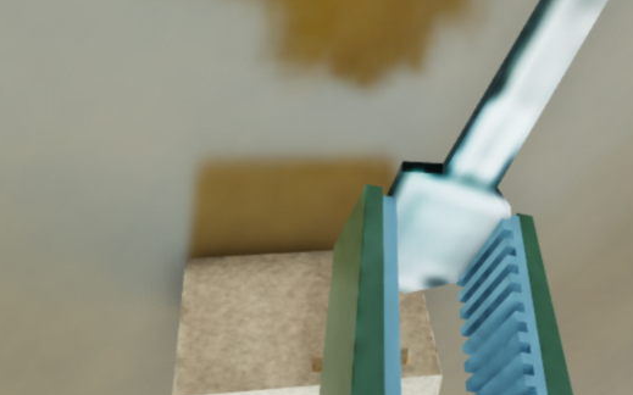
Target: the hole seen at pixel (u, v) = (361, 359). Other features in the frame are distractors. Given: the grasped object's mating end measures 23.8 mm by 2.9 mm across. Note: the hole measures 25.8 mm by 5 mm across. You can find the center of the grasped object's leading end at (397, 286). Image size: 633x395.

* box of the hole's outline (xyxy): [311, 347, 412, 372]
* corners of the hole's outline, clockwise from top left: (311, 355), (408, 347), (412, 363), (312, 372)
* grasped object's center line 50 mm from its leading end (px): (483, 141)
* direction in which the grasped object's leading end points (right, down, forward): [-0.31, 0.68, 0.66]
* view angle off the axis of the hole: 34 deg
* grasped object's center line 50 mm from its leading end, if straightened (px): (419, 115)
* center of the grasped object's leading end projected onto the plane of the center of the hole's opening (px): (387, 362)
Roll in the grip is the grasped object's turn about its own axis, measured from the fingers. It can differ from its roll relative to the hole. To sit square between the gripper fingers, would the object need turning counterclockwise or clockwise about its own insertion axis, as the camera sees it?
Counterclockwise
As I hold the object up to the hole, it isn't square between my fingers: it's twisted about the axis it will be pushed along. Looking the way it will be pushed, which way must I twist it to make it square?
Counterclockwise
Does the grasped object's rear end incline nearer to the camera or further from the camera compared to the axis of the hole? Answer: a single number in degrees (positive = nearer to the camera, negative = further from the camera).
+4
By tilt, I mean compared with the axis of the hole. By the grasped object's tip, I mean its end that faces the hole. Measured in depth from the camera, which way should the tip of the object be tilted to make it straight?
Toward the camera
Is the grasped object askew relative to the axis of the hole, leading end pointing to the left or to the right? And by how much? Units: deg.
left, 14 deg
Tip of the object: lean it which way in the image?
Right
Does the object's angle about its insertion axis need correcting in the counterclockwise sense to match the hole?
Yes.
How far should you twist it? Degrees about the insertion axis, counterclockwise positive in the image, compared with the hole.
+12
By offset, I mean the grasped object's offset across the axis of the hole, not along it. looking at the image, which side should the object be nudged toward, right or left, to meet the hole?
left
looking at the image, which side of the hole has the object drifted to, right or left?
right
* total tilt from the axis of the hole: 15 deg
